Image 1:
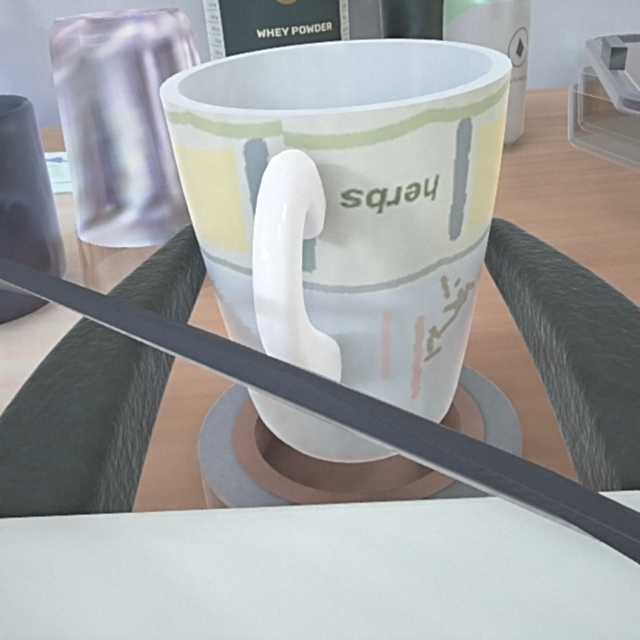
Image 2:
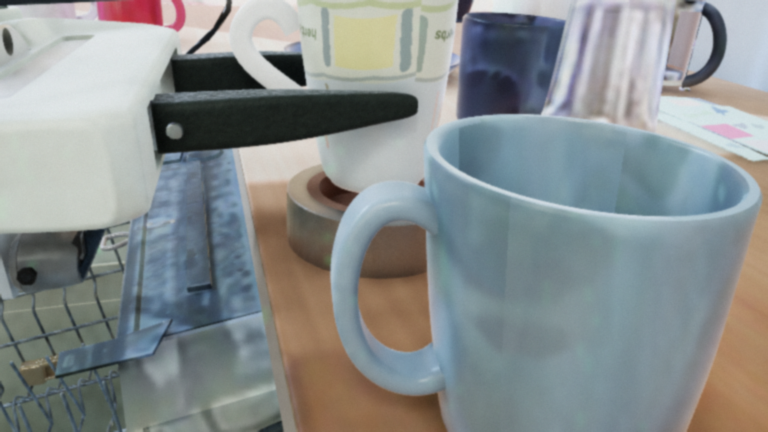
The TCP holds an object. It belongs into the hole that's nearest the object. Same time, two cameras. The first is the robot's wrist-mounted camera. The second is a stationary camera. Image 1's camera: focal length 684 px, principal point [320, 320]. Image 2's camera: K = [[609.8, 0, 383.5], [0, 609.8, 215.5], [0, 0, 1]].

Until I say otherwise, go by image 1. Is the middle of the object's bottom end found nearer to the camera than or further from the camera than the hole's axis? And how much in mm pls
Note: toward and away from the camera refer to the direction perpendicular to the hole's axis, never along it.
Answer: nearer, 0.2 mm

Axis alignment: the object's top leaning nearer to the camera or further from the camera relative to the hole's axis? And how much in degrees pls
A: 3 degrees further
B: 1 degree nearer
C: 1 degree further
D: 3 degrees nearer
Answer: D

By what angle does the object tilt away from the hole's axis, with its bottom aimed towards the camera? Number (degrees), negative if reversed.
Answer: -3

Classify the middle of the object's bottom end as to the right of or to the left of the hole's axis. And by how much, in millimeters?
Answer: left, 0.4 mm
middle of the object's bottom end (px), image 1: [354, 405]
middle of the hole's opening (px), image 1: [356, 421]
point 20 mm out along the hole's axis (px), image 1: [353, 360]
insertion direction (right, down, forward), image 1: [0.07, 0.88, 0.47]
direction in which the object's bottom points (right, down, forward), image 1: [0.08, 0.86, 0.51]
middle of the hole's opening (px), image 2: [375, 187]
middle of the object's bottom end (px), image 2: [375, 176]
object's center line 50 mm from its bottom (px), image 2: [376, 76]
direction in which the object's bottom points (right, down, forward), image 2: [-0.02, 0.91, 0.41]
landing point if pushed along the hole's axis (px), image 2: [374, 187]
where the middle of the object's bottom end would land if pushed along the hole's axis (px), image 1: [355, 422]

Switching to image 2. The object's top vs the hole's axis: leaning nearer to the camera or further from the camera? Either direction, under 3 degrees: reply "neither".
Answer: neither
